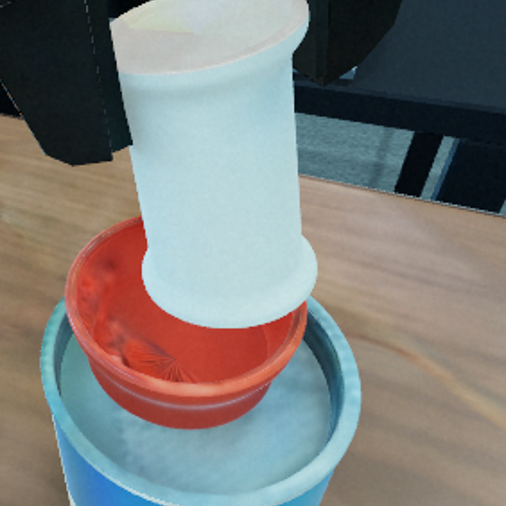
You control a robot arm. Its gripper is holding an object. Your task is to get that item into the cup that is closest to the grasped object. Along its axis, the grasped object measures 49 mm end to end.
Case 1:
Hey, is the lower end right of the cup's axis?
Yes
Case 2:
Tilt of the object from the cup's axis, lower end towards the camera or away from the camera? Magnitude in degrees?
7.1° towards
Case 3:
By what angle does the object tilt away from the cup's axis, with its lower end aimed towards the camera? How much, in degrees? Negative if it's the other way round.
7.1
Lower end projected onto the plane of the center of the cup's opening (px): x=220, y=317
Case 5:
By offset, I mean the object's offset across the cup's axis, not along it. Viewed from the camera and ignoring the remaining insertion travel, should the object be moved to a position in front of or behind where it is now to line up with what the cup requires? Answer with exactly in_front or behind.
behind
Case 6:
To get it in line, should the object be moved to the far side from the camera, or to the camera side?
To the far side from the camera, 5.6 mm.
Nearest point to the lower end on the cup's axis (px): x=181, y=243
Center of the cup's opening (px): x=179, y=290
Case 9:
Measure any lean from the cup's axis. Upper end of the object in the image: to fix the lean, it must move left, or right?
right
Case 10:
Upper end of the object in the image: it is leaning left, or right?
left
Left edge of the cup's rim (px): x=76, y=277
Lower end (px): x=225, y=270
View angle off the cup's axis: 37.8°
